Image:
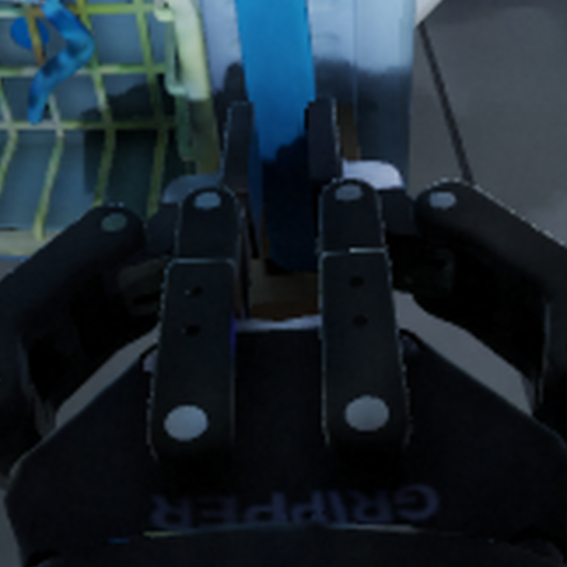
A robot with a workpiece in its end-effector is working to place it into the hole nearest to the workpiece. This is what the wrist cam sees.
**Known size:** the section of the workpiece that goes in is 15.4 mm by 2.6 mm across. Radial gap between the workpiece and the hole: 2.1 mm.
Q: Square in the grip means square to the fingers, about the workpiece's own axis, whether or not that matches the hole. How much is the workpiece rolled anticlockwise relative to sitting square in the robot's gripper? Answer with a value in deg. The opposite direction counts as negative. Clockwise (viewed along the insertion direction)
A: -17
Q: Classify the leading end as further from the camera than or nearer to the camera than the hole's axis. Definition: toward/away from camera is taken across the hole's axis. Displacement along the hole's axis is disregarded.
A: Nearer
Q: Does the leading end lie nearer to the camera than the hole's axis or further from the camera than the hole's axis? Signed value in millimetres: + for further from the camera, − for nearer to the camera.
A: -4.0
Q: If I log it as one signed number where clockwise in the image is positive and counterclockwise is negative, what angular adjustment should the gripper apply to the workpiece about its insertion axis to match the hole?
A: -17°
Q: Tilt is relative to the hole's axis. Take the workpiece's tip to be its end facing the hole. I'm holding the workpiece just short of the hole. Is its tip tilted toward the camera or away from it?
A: Toward the camera.
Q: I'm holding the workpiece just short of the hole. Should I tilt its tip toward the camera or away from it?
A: Away from the camera.
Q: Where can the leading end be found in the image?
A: [298, 269]
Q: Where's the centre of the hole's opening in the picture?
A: [297, 265]
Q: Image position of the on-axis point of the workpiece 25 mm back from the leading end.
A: [288, 198]
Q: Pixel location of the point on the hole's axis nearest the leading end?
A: [296, 258]
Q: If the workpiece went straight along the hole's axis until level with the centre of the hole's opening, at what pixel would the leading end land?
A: [299, 275]
